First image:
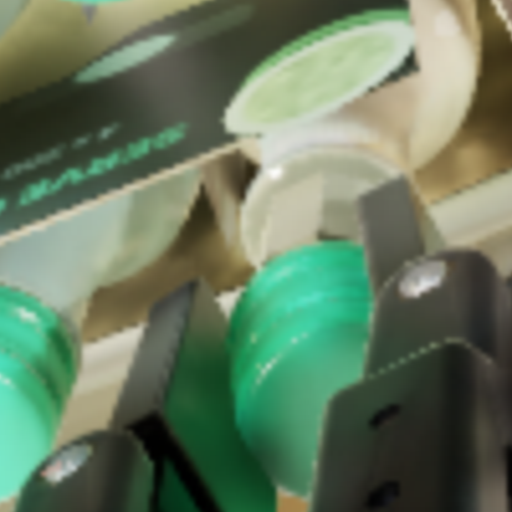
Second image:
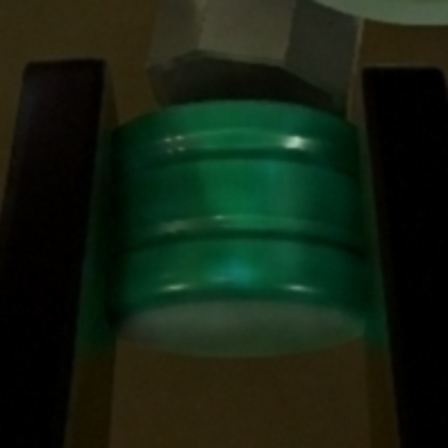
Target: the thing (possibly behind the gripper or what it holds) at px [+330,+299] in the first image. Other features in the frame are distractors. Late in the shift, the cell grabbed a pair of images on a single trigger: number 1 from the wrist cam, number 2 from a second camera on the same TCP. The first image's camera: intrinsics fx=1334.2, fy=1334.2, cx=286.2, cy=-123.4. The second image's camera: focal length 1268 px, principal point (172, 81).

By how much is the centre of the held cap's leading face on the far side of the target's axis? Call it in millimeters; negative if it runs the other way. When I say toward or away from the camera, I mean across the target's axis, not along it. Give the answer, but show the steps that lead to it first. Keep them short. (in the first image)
The first image: leading end at (328, 328), target at (330, 299)
The second image: leading end at (235, 149), target at (246, 99)
Let g be the gap along the axis, d the offset away from the first image's camera, and s the offset to the right in the first image
s ≈ 0.0 mm
In the first image it looks 3.5 mm out along the axis: 0.61 g + 0.79 d = 3.5
In the second image it looks 4.8 mm out along the axis: 0.92 g + 0.36 d + 0.17 s = 4.8
Solving: g = 5.0 mm, d = 0.6 mm
So: 0.6

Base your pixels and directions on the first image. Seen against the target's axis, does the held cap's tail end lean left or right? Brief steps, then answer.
Leading end at (328, 328)
10 mm back along its center line: (338, 380)
If it were straight, that would be at (325, 385)
The difference has a component of 13.0 px right
At about 8.52 px/mm, that's 13.0 / 8.52 = 1.5 mm
Its tail end leans asin(1.5 / 10) = 9° that way, so its leading end points left
So: right

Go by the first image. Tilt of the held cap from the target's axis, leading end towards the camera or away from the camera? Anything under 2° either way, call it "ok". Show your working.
Leading end at (328, 328)
10 mm back along its center line: (338, 380)
If it were straight, that would be at (325, 385)
The difference has a component of 5.1 px towards the camera
At about 6.86 px/mm, that's 5.1 / 6.86 = 0.7 mm
Its tail end leans asin(0.7 / 10) = 4° that way, so its leading end points away from the camera
So: away

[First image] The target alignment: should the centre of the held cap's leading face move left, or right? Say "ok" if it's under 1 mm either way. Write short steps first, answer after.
Leading end at (328, 328), target at (330, 299)
Gap along the axis ≈ 5.1 mm
Pushed straight on, it lands at (329, 302)
Its miss has a component of 0.2 px left
Scale that way ≈ 7.82 px/mm
Offset = 0.2 / 7.82 = 0.0 mm
So: ok

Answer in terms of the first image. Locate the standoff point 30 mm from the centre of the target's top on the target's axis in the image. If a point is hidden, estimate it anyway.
(320, 479)

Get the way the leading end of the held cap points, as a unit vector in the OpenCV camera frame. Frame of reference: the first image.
[-0.09, -0.28, 0.96]

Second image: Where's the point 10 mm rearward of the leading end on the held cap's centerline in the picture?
(235, 252)

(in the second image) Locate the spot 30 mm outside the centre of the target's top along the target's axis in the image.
(188, 415)

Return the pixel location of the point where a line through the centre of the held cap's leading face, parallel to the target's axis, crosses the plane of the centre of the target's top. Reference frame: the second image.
(244, 100)
